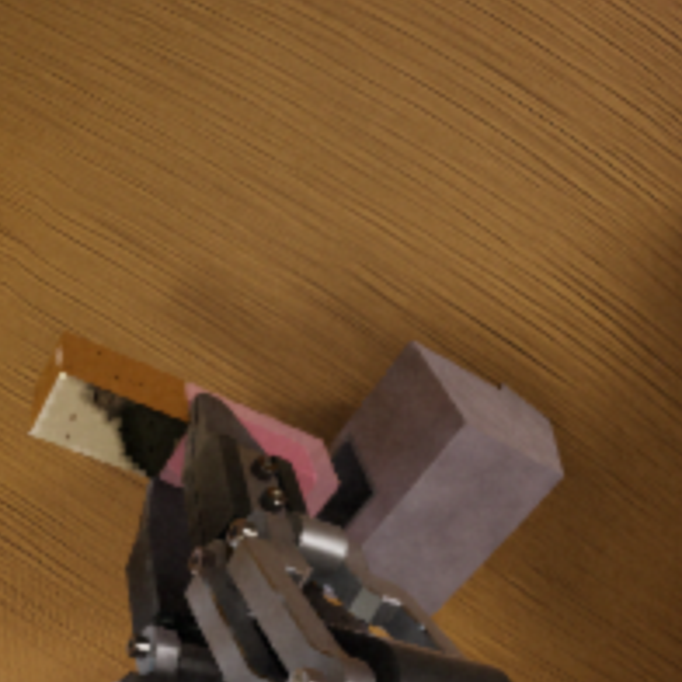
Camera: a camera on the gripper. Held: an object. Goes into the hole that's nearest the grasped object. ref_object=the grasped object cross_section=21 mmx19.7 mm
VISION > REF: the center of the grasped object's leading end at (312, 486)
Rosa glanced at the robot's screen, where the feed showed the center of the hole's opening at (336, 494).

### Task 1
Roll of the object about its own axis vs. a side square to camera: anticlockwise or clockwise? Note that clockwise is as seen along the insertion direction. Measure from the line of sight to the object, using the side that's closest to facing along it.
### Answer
Clockwise

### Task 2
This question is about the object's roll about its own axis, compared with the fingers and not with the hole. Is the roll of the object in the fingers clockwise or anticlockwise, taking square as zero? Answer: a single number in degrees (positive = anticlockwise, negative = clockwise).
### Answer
0

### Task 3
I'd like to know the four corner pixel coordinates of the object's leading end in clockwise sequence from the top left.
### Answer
(324, 439), (341, 485), (301, 535), (286, 487)

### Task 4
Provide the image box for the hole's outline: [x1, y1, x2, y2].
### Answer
[304, 438, 373, 552]

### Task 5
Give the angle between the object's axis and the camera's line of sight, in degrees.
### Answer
60 deg

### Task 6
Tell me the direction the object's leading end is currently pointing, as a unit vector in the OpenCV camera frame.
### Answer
[0.84, 0.31, 0.45]

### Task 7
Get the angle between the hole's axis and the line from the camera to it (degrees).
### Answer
57 deg

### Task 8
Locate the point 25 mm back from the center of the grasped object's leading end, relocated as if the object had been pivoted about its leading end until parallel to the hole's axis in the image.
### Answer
(238, 458)

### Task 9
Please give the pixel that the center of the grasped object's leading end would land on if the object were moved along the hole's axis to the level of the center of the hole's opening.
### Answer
(338, 496)
